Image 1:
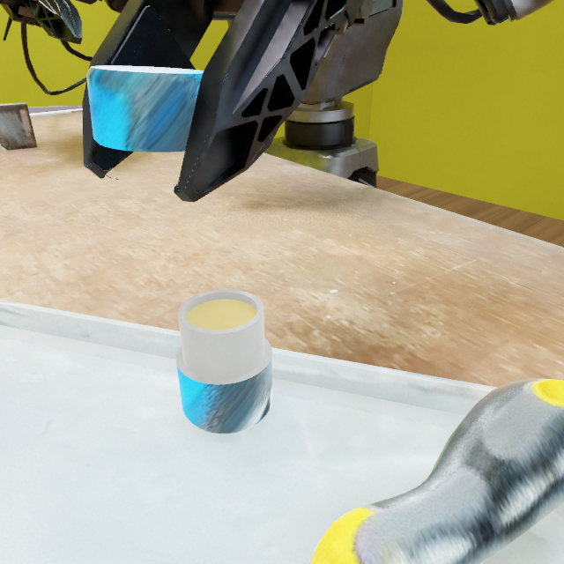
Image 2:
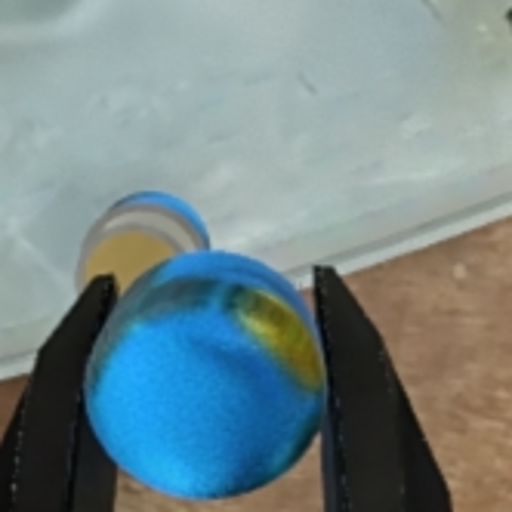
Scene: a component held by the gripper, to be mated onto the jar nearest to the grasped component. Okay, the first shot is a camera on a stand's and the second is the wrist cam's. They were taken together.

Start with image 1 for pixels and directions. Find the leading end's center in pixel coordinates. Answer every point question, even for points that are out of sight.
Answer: [156, 141]

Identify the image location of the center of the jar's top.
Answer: [221, 309]

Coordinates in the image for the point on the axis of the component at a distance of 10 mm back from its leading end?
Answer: [154, 103]

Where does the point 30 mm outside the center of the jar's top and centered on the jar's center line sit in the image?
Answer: [214, 220]

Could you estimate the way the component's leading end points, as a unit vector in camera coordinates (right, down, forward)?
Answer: [-0.05, 0.90, 0.44]

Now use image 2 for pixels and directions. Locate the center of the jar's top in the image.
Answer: [134, 283]

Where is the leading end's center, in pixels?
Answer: [211, 351]

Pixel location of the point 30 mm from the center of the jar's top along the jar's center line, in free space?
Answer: [114, 322]

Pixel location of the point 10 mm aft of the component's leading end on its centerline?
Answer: [208, 377]

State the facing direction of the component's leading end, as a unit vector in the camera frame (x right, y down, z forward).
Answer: [0.12, -0.15, 0.98]

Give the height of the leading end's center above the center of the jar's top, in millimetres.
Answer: 50.5 mm

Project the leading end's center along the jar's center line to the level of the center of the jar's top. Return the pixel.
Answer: [218, 275]

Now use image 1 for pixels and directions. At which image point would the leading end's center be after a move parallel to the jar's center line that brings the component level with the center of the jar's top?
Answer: [175, 295]

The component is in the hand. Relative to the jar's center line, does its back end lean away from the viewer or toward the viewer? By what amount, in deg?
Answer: Away, 1 degree

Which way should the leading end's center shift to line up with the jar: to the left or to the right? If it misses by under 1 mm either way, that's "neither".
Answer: Right

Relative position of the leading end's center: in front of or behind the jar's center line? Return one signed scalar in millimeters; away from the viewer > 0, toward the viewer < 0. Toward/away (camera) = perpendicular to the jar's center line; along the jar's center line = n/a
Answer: 12.3

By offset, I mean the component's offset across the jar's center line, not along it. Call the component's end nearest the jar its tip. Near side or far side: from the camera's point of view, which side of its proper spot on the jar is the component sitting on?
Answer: Far side

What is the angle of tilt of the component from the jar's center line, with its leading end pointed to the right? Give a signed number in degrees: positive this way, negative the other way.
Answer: -4

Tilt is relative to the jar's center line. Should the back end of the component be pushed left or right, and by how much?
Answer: Left, 4°
